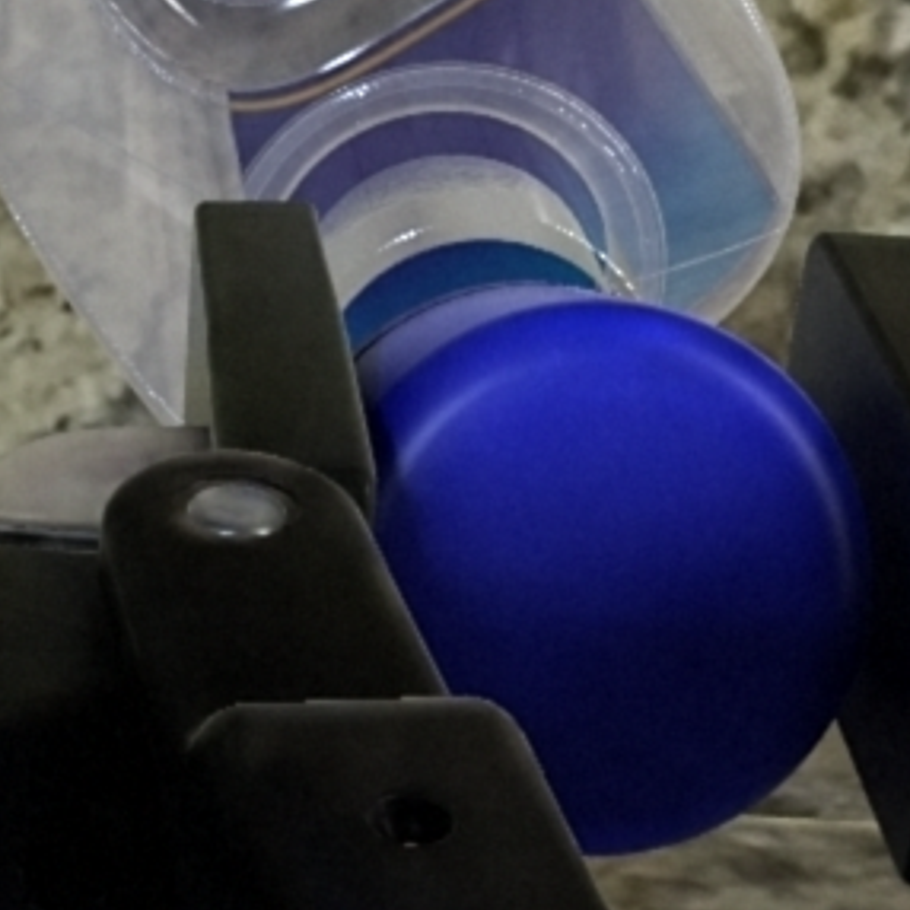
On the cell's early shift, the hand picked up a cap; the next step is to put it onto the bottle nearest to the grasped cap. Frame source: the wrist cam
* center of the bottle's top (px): (476, 389)
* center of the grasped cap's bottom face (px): (523, 534)
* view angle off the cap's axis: 12 degrees
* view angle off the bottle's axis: 26 degrees
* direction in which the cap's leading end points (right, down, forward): [-0.01, -0.03, 1.00]
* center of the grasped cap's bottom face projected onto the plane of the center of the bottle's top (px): (477, 397)
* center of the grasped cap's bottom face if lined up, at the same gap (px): (522, 526)
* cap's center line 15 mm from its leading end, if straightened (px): (564, 659)
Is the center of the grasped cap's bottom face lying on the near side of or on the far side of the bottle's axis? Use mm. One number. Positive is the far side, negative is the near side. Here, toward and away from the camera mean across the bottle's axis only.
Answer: 0.5
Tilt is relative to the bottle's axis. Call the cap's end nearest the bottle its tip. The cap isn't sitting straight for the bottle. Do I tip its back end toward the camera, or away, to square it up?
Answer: Away
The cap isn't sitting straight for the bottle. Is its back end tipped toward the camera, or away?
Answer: Toward
